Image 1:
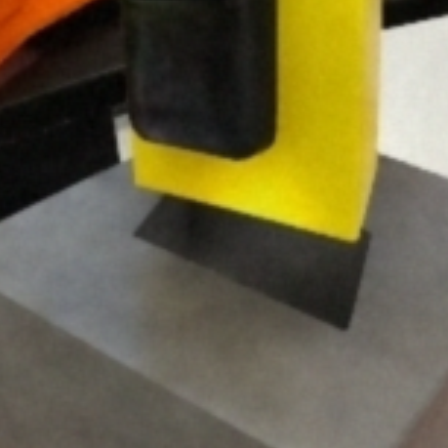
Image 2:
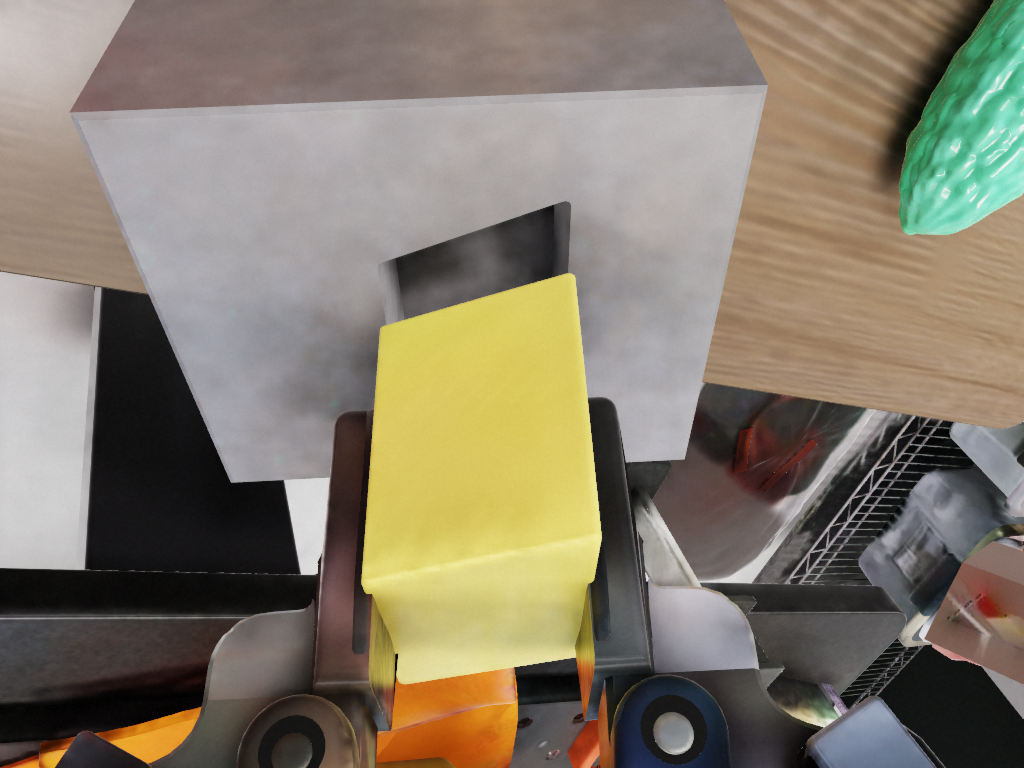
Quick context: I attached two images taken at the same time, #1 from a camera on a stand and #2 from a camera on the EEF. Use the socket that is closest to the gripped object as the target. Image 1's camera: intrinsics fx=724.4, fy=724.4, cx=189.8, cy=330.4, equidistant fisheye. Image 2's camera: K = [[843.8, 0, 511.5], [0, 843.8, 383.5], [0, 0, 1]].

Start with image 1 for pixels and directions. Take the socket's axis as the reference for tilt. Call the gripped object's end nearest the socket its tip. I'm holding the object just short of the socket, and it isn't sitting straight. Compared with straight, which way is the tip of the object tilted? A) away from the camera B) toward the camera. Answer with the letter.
B
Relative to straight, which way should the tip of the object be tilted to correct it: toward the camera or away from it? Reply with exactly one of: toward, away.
away
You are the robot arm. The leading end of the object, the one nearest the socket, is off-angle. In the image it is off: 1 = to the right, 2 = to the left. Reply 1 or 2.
1
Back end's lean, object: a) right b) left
b
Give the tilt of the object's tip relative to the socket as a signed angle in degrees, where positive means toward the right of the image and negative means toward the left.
+5.6°
